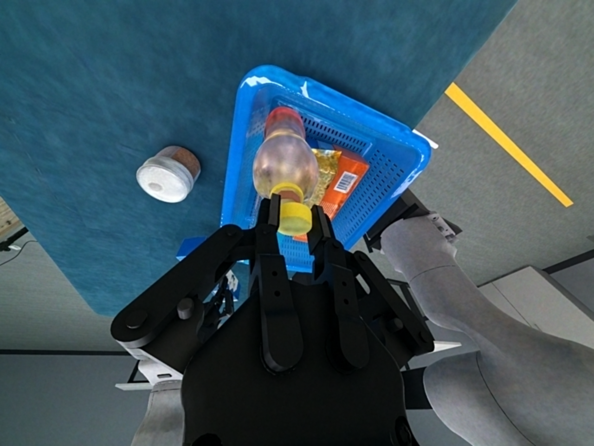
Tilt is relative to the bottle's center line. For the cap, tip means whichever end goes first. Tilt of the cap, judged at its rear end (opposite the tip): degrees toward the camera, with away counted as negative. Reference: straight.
-13°
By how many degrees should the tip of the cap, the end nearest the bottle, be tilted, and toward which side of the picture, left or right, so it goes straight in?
5° to the left
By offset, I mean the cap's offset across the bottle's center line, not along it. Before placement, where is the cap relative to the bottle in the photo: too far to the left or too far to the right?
It's too far to the right.
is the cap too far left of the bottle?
no
